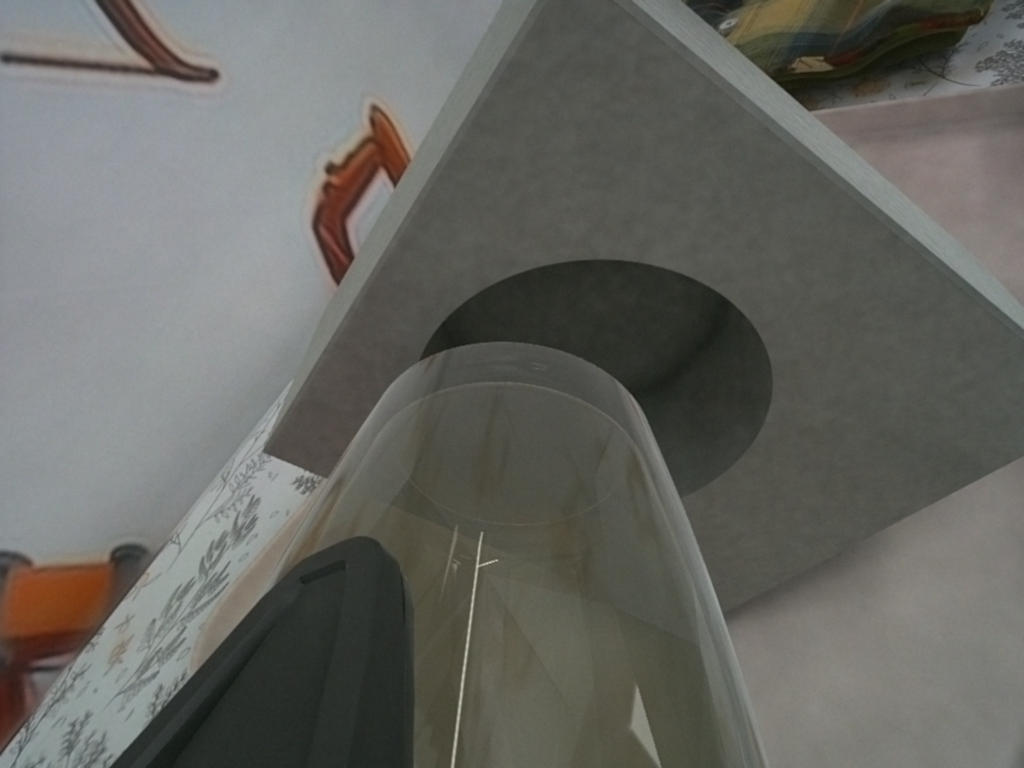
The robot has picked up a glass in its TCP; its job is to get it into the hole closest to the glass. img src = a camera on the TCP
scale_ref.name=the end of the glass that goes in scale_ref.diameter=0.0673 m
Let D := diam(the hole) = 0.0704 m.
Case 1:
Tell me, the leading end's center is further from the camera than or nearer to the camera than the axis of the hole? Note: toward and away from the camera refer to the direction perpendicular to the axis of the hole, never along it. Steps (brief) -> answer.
Leading end at (510, 448), hole at (588, 412)
Gap along the axis ≈ 7.3 mm
Pushed straight in, it lands at (512, 421)
Its miss has a component of 10.1 px further from the camera
Scale that way ≈ 3.47 px/mm
Offset = 10.1 / 3.47 = 2.9 mm
Final answer: further
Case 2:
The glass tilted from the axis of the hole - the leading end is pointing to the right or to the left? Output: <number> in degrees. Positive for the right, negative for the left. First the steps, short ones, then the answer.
Leading end at (510, 448)
50 mm back along its center line: (486, 714)
If it were straight, that would be at (494, 717)
The difference has a component of 6.7 px to the left
At about 7.2 px/mm, that's 6.7 / 7.2 = 0.9 mm
Its back end leans asin(0.9 / 50) = 1° that way, so its leading end points to the right
Final answer: 1
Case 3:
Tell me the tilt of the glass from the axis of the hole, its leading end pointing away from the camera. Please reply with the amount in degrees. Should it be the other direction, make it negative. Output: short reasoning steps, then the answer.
Leading end at (510, 448)
50 mm back along its center line: (486, 714)
If it were straight, that would be at (494, 717)
The difference has a component of 3.4 px nearer to the camera
At about 2.85 px/mm, that's 3.4 / 2.85 = 1.2 mm
Its back end leans asin(1.2 / 50) = 1° that way, so its leading end points further from the camera
Final answer: 1
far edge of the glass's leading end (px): (515, 532)
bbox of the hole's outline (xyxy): [413, 259, 772, 516]
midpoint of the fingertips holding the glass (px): (453, 751)
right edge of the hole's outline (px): (768, 412)
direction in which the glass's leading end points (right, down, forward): [0.06, -0.66, 0.75]
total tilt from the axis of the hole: 2°
